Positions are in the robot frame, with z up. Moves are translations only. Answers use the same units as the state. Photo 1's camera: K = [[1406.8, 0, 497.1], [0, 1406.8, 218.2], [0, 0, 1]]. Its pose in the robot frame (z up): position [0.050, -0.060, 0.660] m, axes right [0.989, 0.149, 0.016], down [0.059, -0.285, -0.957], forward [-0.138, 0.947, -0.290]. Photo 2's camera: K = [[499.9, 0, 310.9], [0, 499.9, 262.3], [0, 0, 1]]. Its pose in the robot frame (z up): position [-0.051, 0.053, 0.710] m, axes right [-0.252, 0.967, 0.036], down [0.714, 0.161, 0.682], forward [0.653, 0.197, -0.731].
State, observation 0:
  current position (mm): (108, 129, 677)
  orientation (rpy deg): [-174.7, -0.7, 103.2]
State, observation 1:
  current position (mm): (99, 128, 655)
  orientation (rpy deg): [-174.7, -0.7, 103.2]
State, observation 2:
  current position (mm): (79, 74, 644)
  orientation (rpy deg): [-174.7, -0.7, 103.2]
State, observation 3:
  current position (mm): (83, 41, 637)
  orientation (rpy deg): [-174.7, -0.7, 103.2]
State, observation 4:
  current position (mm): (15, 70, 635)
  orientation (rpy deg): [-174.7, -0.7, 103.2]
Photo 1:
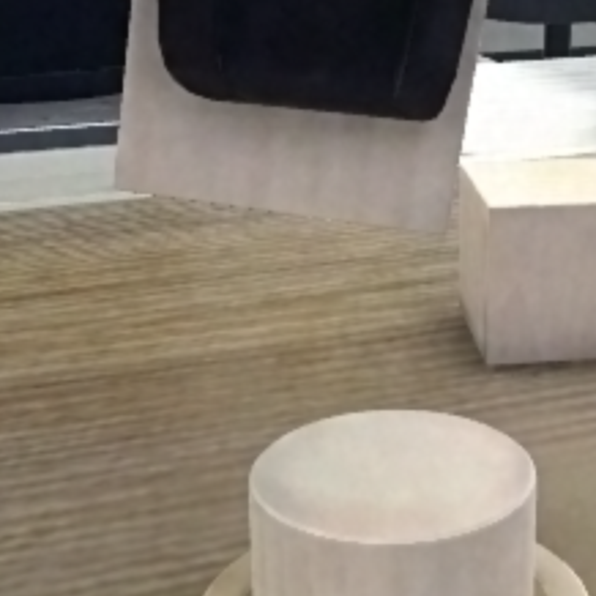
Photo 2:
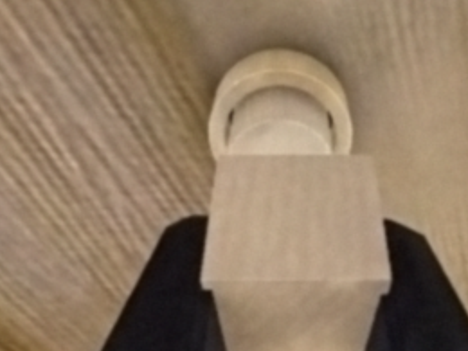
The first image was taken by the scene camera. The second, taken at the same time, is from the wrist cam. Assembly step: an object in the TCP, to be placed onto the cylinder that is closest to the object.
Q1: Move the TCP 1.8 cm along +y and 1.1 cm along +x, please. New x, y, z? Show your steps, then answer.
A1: Now at (15, 70, 635)
Move by (11, 18, 0)
x: 15 + 11 = 26
y: 70 + 18 = 88
z: 635 + 0 = 635
=> (26, 88, 635)
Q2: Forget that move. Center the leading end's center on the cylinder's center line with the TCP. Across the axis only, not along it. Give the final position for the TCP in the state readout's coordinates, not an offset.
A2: (25, 68, 635)
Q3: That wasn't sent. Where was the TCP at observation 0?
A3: (108, 129, 677)
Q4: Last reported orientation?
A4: [-174.7, -0.7, 103.2]
